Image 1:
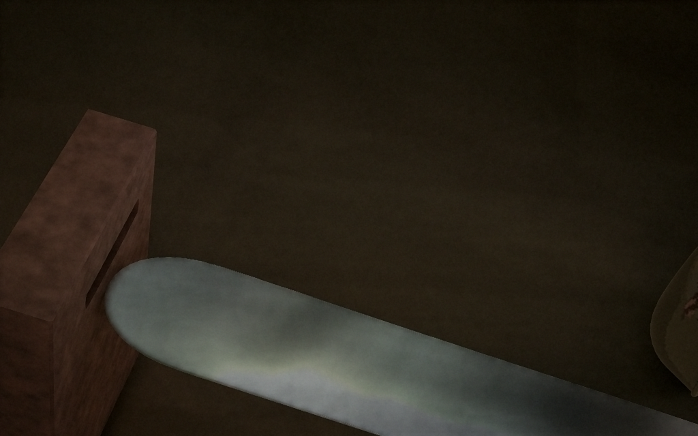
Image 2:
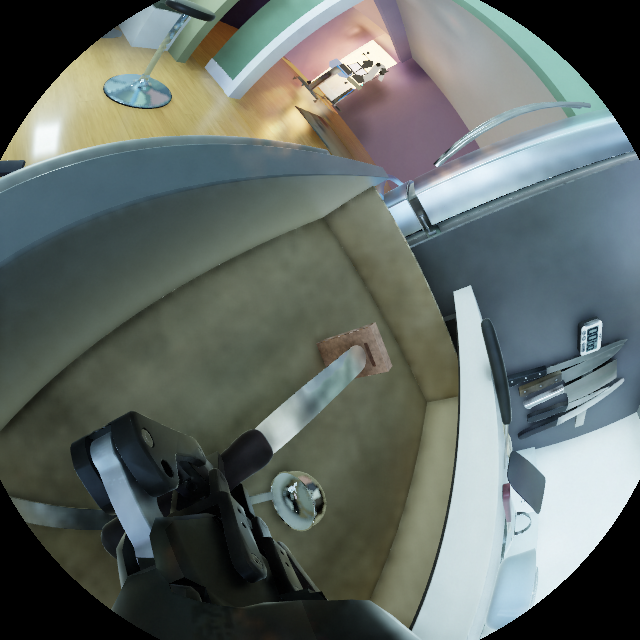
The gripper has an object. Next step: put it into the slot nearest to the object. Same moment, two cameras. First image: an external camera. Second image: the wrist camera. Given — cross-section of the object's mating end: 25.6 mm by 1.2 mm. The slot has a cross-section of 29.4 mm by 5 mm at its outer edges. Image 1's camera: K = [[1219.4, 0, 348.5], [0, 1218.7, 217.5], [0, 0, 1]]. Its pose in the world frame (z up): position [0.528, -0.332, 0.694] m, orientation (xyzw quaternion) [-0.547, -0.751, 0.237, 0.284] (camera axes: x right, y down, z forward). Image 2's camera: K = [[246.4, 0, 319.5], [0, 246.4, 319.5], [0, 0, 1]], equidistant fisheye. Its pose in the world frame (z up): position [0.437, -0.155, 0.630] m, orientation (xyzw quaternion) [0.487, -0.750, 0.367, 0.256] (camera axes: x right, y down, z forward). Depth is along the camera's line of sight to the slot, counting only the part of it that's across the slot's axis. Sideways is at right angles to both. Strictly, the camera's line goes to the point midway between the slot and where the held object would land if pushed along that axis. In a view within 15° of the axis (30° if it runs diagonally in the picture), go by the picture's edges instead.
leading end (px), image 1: (107, 286)
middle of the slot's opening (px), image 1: (113, 252)
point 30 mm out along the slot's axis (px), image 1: (252, 295)
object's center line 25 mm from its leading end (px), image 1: (223, 324)
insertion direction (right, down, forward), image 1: [-0.96, -0.29, 0.05]
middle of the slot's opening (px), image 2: (369, 354)
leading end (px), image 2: (364, 351)
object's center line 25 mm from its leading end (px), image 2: (353, 362)
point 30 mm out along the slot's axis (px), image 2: (358, 366)
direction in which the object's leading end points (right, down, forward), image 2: [0.59, -0.33, 0.74]
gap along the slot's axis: 1.1 mm
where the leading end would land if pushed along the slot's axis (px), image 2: (364, 351)
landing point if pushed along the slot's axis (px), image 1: (102, 285)

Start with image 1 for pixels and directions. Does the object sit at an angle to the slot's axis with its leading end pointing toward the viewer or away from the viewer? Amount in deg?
toward, 6°

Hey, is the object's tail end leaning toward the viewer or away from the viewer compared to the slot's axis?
away

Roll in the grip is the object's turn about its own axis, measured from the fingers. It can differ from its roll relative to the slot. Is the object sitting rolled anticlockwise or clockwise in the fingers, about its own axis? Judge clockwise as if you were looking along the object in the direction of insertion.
clockwise

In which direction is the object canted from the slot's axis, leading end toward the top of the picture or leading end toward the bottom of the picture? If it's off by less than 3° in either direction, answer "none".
none

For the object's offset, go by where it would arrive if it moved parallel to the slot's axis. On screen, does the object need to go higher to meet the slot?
Yes

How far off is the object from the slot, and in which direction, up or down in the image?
7.0 mm down

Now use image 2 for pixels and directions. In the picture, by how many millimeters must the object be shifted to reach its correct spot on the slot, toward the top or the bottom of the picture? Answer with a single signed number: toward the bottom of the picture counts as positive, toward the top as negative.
+6.8 mm
